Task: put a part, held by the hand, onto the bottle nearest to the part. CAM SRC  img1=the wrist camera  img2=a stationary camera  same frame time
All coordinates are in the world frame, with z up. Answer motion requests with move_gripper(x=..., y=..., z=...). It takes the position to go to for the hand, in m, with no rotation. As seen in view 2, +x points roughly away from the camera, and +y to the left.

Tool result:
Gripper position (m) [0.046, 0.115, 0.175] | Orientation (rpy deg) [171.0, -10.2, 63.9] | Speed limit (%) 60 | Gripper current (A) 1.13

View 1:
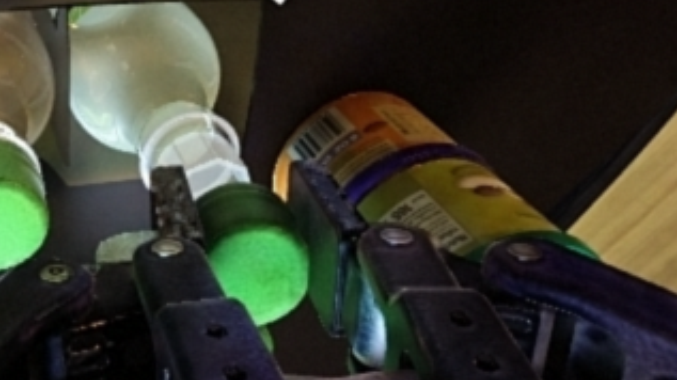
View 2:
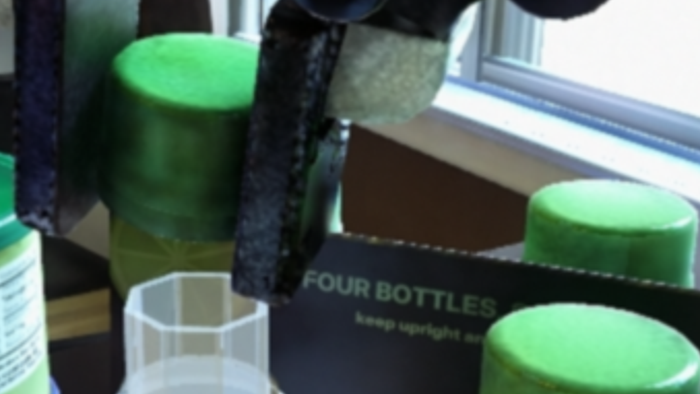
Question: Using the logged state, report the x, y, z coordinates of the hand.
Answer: [0.046, 0.115, 0.175]

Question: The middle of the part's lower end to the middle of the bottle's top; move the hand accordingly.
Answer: move_gripper(x=0.046, y=0.115, z=0.159)

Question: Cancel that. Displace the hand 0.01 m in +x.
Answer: move_gripper(x=0.056, y=0.115, z=0.175)
